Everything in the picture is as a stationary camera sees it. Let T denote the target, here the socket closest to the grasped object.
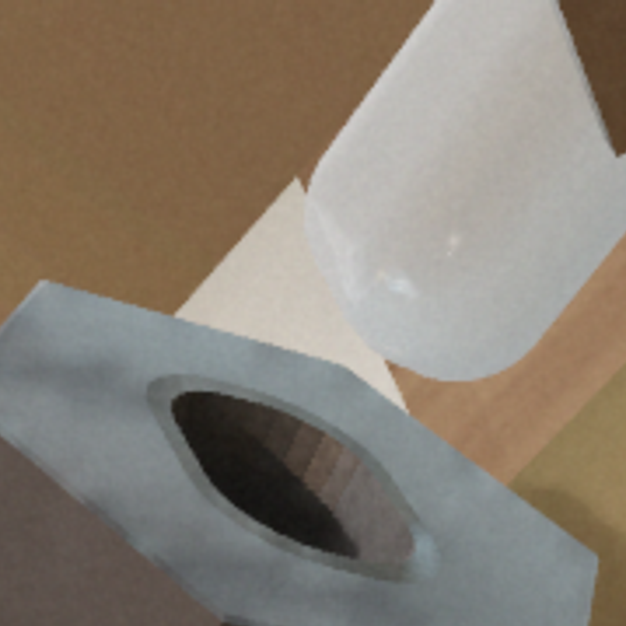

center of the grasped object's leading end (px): (371, 322)
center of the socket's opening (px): (291, 474)
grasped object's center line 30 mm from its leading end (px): (534, 110)
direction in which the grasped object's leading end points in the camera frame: [-0.52, 0.71, 0.48]
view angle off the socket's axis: 68.9°
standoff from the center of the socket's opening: 20.8 mm
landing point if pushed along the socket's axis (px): (292, 475)
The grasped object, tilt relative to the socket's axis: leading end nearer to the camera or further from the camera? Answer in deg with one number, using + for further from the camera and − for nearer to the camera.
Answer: 0.8
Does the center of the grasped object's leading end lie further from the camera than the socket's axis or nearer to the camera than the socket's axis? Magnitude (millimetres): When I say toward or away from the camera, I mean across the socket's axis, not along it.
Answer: nearer, 0.1 mm
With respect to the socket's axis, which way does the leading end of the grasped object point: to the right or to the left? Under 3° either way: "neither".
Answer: left
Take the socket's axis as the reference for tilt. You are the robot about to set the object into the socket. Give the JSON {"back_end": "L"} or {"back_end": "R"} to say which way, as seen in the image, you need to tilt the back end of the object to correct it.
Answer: {"back_end": "L"}
